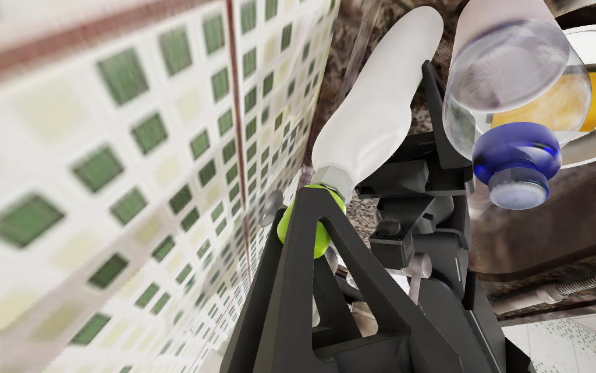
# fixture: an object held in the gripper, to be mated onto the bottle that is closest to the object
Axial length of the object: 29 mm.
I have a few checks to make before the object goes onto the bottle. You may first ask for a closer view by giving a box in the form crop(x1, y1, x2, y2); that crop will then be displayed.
crop(290, 160, 390, 260)
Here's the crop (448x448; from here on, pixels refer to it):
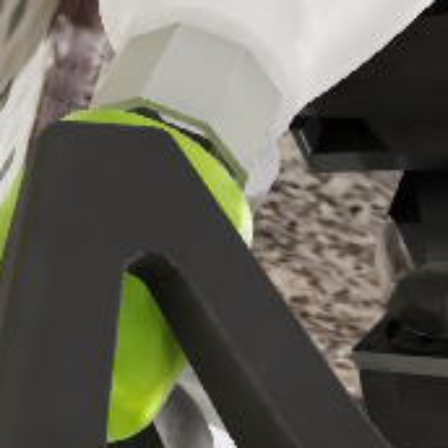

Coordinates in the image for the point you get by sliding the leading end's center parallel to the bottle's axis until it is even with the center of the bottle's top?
x=157, y=171

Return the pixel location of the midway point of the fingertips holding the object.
x=45, y=178

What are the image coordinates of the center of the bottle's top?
x=161, y=163

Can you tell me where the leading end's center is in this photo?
x=147, y=190

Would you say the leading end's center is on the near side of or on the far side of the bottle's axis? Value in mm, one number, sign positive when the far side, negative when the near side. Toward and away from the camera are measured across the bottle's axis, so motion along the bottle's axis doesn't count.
1.7

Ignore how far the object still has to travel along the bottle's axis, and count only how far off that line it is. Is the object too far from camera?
Yes

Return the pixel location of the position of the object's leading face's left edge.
x=49, y=133

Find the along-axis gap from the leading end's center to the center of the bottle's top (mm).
3.1

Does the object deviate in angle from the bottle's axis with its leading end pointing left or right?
right

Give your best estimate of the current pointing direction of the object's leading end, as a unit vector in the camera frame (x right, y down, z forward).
[0.49, -0.66, 0.57]
